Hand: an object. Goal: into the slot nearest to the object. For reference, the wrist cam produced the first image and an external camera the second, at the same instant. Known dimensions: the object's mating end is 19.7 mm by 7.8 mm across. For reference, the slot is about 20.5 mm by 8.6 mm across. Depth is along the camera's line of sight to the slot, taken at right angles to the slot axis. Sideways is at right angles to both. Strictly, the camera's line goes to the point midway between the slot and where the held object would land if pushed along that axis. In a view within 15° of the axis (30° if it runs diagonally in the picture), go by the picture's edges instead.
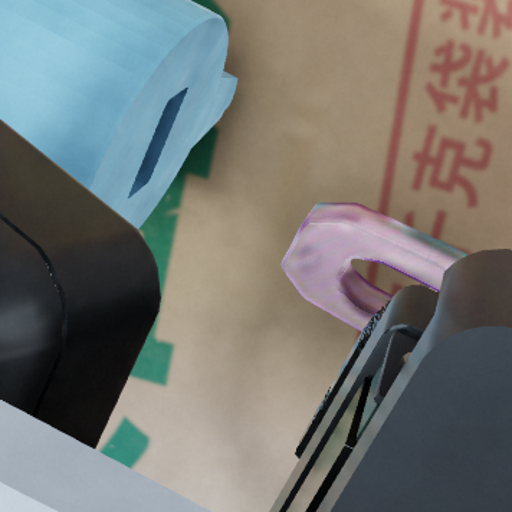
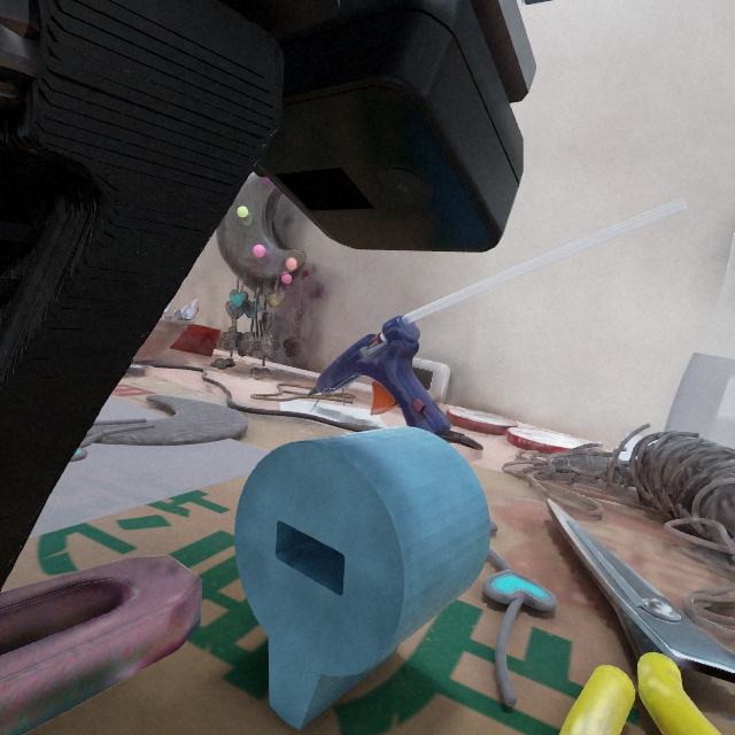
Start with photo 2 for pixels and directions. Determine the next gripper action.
Swing the object's rear end 2° closer to the camera, pivoting on its leading end. Move the object 3.2 mm down in the image and 1.1 mm closer to the camera. Then push it straight in.
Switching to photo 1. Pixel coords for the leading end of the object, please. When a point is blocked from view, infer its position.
(297, 233)
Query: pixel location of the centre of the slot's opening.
(158, 142)
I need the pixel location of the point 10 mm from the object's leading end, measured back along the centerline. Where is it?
(349, 260)
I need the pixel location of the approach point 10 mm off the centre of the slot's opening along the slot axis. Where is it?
(211, 169)
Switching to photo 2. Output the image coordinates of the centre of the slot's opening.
(308, 556)
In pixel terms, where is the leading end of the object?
(186, 587)
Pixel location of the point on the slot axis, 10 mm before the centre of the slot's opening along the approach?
(273, 571)
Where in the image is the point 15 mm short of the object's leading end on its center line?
(94, 622)
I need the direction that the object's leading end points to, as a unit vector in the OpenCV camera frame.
[0.61, -0.01, 0.79]
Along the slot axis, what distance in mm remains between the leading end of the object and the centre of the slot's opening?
28.0 mm
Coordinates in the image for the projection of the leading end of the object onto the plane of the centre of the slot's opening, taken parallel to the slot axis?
(300, 543)
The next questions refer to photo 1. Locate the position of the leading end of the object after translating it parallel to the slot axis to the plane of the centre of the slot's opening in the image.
(147, 159)
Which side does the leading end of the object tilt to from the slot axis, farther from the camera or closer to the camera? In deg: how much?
2° closer
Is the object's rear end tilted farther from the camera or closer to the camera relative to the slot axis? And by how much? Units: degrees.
2° farther
